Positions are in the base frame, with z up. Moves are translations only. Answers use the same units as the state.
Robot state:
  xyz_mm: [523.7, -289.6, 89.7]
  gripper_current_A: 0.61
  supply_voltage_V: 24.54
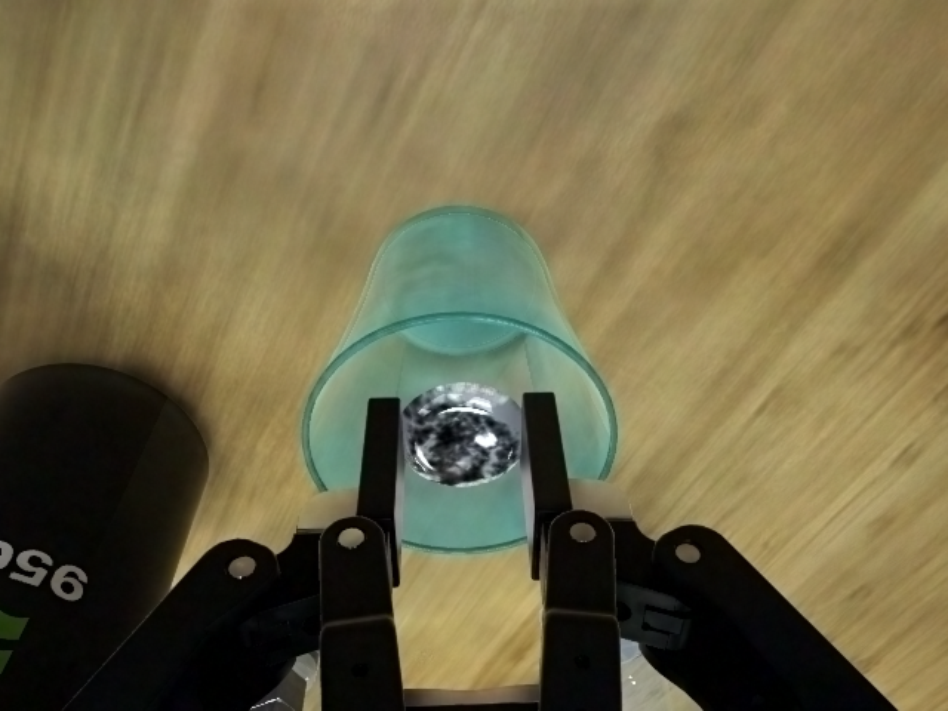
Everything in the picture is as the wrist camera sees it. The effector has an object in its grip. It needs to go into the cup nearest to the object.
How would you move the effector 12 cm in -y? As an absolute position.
[523.7, -409.6, 89.7]

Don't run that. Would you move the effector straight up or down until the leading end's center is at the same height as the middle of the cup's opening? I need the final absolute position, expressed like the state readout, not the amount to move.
[523.7, -289.6, 81.4]
